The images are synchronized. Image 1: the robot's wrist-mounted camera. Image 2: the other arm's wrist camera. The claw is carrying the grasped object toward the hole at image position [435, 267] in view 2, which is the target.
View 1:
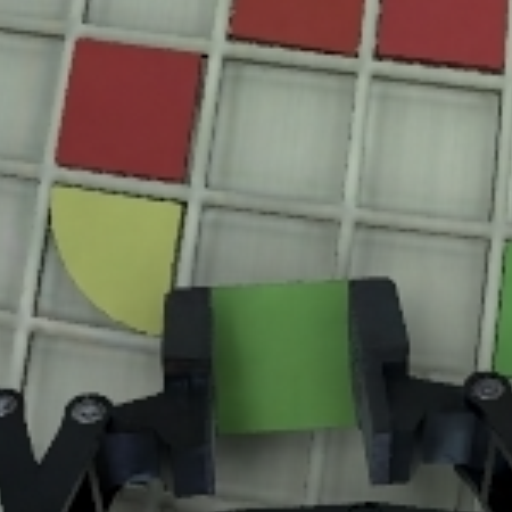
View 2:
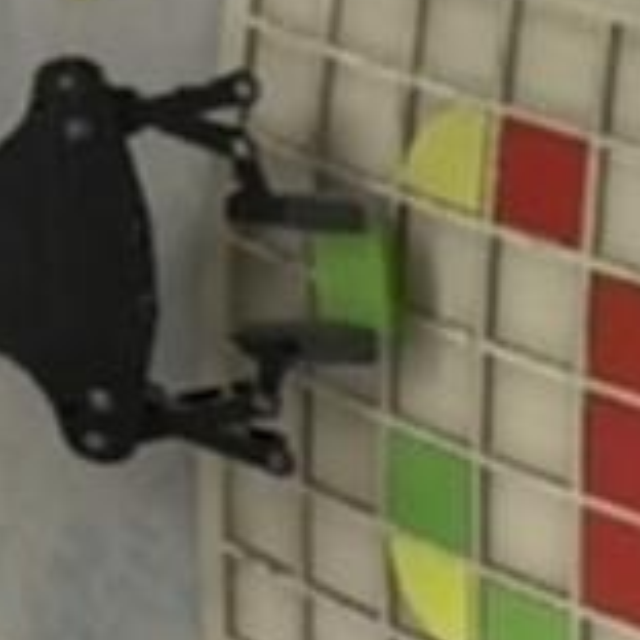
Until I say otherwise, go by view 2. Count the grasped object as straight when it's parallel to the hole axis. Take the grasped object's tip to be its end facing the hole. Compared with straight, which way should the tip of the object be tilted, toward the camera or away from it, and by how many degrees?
Away from the camera, 5°
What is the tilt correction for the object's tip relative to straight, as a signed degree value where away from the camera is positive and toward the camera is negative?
+5°
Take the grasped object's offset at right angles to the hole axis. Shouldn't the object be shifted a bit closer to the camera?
Yes
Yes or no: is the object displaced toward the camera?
No
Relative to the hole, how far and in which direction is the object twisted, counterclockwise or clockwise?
It's twisted 11° counterclockwise.
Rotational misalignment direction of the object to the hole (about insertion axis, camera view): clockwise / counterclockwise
counterclockwise
